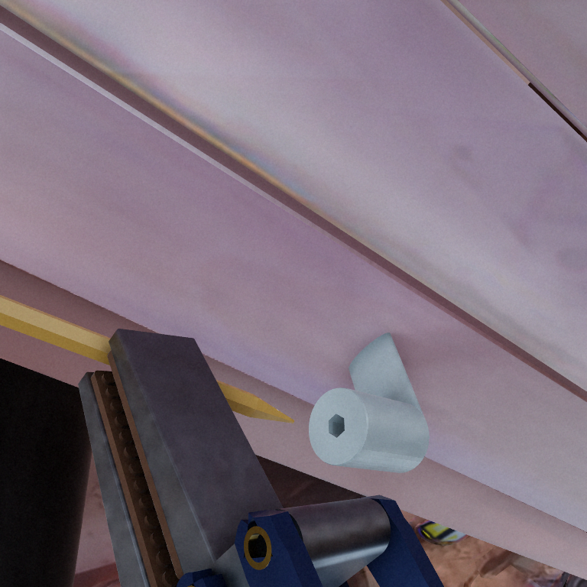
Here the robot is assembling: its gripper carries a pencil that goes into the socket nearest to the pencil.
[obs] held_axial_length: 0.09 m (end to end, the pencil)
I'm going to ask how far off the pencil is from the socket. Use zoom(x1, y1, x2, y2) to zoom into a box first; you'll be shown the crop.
zoom(160, 300, 400, 540)
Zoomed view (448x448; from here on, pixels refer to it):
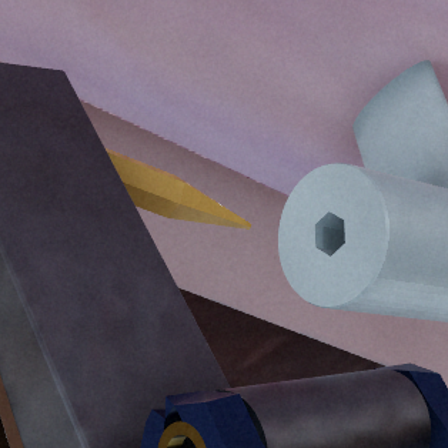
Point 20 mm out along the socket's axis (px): (245, 218)
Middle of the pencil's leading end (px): (249, 226)

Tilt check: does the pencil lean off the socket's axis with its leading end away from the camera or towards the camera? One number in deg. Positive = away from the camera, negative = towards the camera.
-13

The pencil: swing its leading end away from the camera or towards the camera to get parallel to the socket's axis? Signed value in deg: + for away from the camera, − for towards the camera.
13
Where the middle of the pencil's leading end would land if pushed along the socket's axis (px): (346, 243)
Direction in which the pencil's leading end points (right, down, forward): [0.79, 0.40, 0.46]
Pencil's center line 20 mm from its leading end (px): (136, 183)

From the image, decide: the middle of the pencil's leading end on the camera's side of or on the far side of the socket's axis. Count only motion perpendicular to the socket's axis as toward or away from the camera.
Camera's side

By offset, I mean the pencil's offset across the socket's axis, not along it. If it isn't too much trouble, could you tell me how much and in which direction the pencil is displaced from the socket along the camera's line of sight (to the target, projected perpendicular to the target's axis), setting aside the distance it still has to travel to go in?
3.9 mm toward the camera

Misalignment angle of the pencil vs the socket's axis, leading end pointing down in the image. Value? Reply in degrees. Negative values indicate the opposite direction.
9

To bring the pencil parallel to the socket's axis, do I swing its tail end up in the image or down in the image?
Down
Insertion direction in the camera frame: [0.70, 0.26, 0.67]
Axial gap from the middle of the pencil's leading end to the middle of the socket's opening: 22.7 mm
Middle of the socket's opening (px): (329, 233)
